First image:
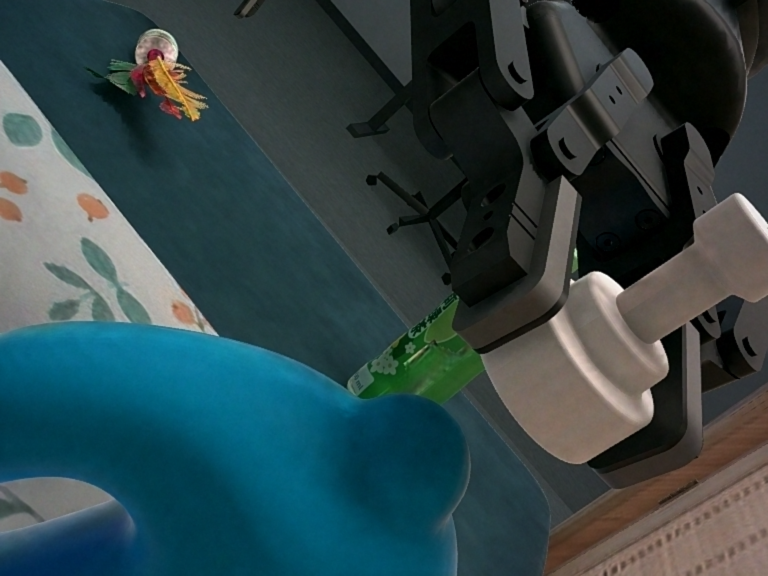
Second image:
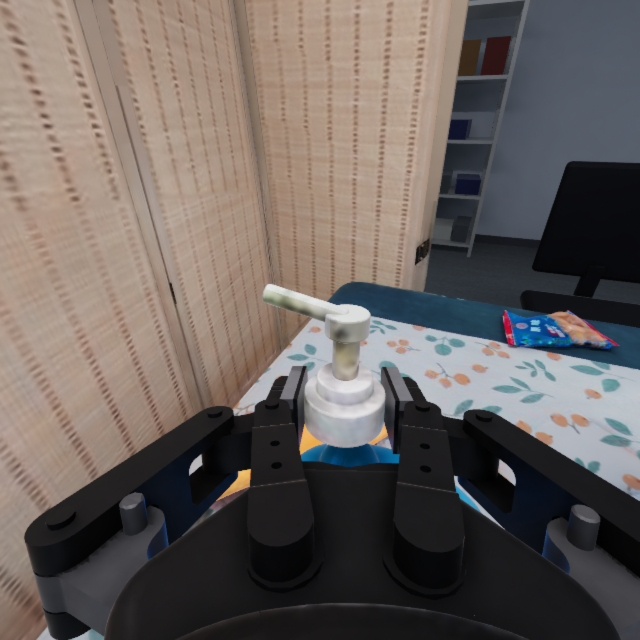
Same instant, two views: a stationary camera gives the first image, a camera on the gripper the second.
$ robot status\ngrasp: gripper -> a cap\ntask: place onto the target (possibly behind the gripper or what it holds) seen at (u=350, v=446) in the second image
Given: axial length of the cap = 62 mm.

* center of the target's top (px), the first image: (451, 424)
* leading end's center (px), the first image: (533, 385)
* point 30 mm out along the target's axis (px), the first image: (564, 339)
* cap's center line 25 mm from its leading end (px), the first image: (635, 318)
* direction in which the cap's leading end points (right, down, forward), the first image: [-0.70, 0.56, 0.44]
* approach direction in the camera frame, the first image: [-0.72, 0.61, 0.33]
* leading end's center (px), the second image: (343, 419)
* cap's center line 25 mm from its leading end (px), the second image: (345, 372)
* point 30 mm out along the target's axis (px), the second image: (353, 401)
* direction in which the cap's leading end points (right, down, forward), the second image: [-0.01, 0.91, 0.41]
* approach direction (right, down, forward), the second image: [0.01, 0.86, 0.52]
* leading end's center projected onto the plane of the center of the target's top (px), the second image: (342, 446)
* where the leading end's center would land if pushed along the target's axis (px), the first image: (464, 436)
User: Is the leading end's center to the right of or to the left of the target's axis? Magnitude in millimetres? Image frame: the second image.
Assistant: 4 mm left
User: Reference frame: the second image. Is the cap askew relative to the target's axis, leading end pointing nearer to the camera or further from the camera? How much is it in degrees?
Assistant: 7 degrees nearer
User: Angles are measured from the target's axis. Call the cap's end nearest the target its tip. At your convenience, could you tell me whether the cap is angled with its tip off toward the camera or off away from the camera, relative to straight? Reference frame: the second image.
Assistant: Toward
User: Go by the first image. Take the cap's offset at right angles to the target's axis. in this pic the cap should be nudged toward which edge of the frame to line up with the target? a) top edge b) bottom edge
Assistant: a
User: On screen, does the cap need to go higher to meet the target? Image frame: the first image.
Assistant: Yes
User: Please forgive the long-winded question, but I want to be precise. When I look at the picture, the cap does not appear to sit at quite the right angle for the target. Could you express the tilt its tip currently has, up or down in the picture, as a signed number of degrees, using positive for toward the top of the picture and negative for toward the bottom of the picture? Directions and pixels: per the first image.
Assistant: +3°
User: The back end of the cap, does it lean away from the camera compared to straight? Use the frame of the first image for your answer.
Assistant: No
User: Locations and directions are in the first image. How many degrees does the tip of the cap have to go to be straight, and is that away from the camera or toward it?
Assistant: 6°, toward the camera
